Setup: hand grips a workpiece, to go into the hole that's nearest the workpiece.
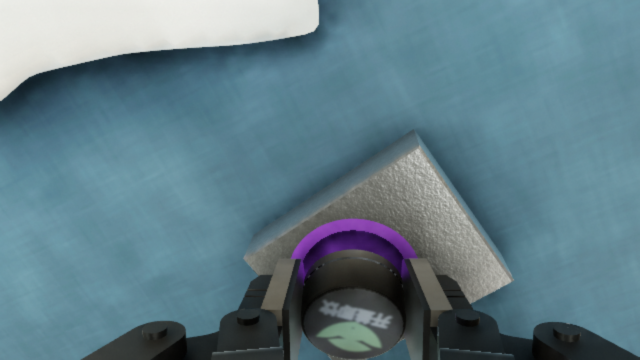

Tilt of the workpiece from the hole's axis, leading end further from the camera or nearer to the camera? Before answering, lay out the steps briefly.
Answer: Leading end at (353, 288)
10 mm back along its center line: (353, 312)
If it were straight, that would be at (352, 307)
The difference has a component of 4.9 px further from the camera
At about 2.94 px/mm, that's 4.9 / 2.94 = 1.7 mm
Its rear end leans asin(1.7 / 10) = 10° that way, so its leading end points nearer to the camera
Final answer: Nearer
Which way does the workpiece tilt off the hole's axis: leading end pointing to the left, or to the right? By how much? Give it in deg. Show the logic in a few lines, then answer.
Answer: Leading end at (353, 288)
10 mm back along its center line: (353, 312)
If it were straight, that would be at (352, 307)
The difference has a component of 0.7 px to the right
At about 3.52 px/mm, that's 0.7 / 3.52 = 0.2 mm
Its rear end leans asin(0.2 / 10) = 1° that way, so its leading end points to the left
Final answer: 1 degree left
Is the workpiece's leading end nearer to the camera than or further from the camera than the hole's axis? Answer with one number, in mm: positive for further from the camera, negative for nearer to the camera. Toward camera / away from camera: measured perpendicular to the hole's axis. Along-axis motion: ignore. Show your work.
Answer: Leading end at (353, 288), hole at (354, 278)
Gap along the axis ≈ 5.1 mm
Pushed straight in, it lands at (353, 278)
Its miss has a component of 0.1 px nearer to the camera
Scale that way ≈ 2.76 px/mm
Offset = 0.1 / 2.76 = 0.0 mm
Final answer: 0.0
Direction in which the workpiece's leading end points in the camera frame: [0.06, -0.52, 0.86]
